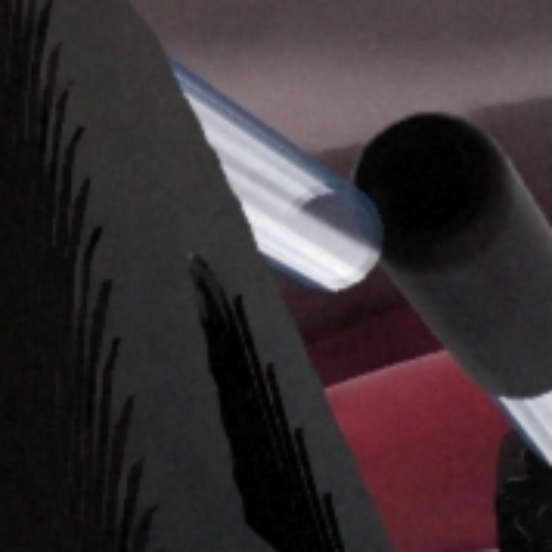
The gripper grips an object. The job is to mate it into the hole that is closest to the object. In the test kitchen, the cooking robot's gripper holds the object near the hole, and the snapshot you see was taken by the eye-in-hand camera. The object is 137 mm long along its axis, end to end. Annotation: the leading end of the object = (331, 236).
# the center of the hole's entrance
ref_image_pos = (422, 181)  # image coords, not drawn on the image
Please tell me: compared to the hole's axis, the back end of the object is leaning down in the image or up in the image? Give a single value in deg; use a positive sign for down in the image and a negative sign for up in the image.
+11
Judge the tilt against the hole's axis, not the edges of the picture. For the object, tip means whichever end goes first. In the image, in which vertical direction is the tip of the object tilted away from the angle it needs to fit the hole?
Up
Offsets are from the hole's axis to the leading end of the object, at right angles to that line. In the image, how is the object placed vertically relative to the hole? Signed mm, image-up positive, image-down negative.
-7.7 mm
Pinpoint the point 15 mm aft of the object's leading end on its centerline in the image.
(243, 181)
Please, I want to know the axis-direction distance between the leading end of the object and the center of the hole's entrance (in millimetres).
11.8 mm
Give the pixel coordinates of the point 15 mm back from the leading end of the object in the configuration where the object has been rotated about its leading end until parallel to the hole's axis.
(239, 121)
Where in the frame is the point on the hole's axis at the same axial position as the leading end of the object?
(364, 96)
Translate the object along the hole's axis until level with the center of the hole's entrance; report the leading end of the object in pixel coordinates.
(392, 313)
